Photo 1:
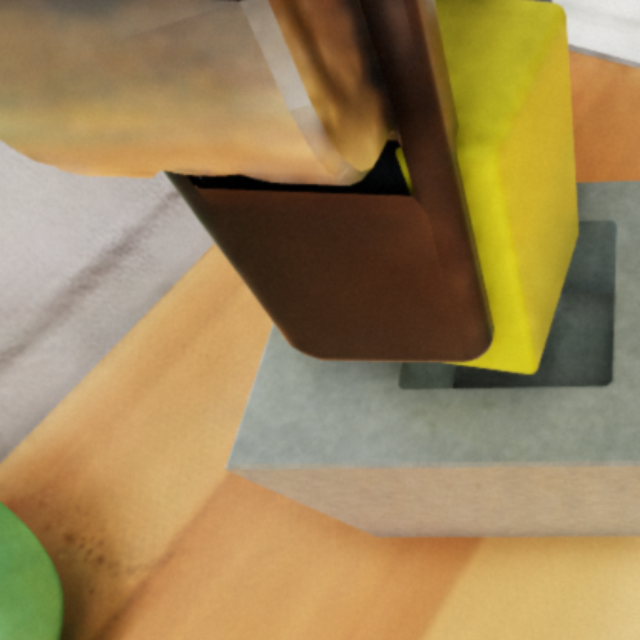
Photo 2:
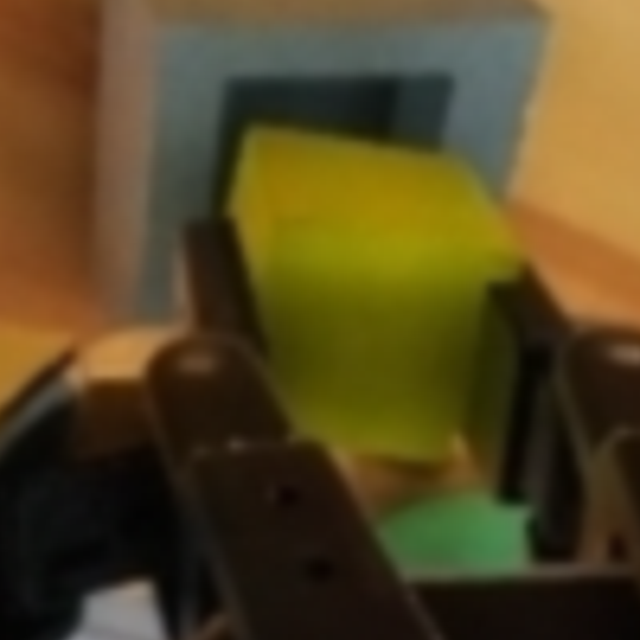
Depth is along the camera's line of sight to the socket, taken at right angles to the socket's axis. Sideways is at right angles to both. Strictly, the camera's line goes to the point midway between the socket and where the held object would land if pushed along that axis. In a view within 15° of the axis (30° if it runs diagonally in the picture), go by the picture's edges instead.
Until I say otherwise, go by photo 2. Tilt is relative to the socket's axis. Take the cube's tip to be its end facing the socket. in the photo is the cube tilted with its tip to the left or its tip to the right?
right
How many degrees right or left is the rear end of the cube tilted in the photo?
4° left.
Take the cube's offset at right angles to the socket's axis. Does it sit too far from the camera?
Yes.
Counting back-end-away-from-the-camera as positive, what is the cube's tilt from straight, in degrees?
-8 degrees
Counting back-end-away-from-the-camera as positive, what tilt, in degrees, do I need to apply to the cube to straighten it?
8 degrees
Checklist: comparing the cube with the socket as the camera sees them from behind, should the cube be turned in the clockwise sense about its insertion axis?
No
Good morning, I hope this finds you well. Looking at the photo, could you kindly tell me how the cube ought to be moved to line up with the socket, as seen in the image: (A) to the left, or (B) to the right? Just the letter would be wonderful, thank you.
B
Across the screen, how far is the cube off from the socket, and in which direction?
3.2 mm to the left
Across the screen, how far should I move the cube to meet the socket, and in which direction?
3.2 mm to the right
